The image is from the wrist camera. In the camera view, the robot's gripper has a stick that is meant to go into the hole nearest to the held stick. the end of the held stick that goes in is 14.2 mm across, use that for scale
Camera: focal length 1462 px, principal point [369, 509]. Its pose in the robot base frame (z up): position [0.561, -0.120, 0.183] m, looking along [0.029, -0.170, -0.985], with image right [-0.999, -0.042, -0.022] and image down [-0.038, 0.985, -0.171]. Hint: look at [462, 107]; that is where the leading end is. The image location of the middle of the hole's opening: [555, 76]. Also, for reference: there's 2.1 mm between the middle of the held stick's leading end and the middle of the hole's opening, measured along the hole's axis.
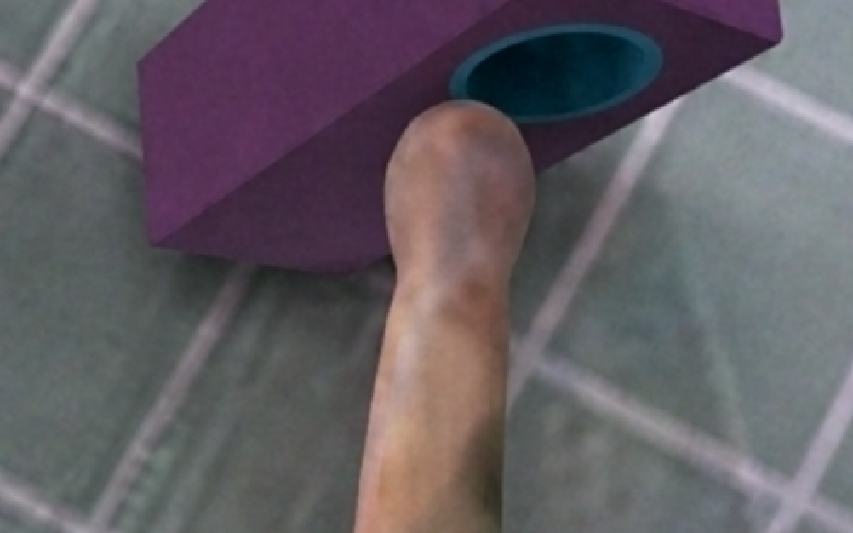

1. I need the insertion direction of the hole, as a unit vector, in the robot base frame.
[0.13, -0.99, 0.00]
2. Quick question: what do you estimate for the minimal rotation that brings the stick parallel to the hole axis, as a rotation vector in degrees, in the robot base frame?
[-1, 0, 7]
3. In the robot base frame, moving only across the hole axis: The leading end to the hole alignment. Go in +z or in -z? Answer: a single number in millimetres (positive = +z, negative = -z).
0.3
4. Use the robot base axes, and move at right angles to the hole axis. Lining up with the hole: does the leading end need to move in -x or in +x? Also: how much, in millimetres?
-x, 9.0 mm
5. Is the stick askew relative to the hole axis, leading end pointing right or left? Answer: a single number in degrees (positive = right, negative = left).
6
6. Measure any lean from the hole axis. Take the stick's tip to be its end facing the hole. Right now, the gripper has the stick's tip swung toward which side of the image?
Right
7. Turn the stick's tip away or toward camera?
toward
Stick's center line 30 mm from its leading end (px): [456, 410]
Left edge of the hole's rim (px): [465, 89]
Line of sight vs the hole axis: 65°
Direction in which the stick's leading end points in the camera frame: [0.03, -0.98, 0.19]
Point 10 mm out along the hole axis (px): [566, 174]
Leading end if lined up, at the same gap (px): [558, 97]
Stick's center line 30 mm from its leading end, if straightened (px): [494, 411]
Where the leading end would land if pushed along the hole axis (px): [460, 86]
